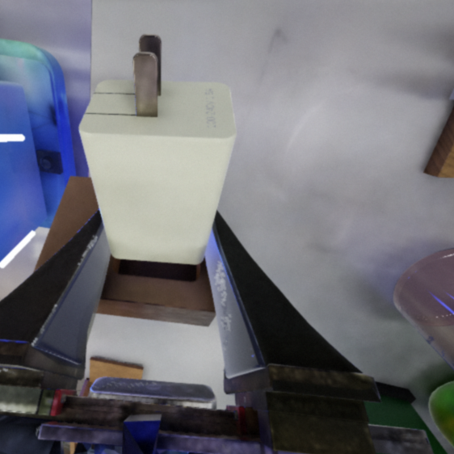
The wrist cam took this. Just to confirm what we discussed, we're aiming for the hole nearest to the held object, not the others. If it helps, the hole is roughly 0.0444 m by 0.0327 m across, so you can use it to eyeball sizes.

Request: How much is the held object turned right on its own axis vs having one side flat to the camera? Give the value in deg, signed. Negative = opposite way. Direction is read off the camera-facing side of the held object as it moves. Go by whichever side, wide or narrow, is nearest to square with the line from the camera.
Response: -4
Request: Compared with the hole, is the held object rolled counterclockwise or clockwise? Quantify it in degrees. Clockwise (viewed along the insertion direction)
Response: 2° counterclockwise
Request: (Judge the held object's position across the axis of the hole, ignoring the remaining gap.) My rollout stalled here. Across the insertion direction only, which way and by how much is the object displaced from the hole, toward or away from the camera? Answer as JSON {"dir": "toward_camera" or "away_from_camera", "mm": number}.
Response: {"dir": "away_from_camera", "mm": 2.1}
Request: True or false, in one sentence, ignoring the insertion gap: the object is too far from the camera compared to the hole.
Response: True, it is too far from the camera.
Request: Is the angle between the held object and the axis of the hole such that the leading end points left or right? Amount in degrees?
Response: 0°
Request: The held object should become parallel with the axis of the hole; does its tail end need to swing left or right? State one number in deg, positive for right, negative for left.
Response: 0
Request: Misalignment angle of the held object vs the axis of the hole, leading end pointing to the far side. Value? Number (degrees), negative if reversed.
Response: -5
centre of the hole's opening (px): [158, 249]
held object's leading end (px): [158, 234]
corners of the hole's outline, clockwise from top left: [122, 219], [201, 226], [199, 282], [110, 273]
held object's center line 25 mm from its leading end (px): [159, 199]
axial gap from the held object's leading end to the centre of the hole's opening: 11.6 mm
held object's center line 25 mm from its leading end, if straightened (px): [158, 202]
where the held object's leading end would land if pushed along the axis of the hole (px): [158, 245]
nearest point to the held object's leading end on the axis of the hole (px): [158, 237]
